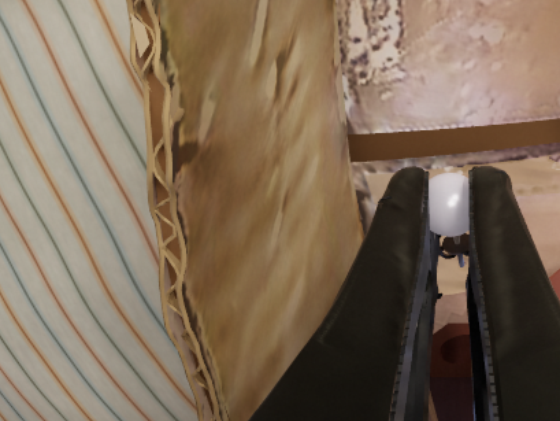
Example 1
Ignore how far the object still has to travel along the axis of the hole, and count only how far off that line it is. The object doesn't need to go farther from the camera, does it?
Yes, it does.
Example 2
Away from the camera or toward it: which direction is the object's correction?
Away from the camera.
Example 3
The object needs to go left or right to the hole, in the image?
Left
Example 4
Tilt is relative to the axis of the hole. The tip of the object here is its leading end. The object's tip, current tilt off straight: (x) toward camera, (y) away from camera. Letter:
y
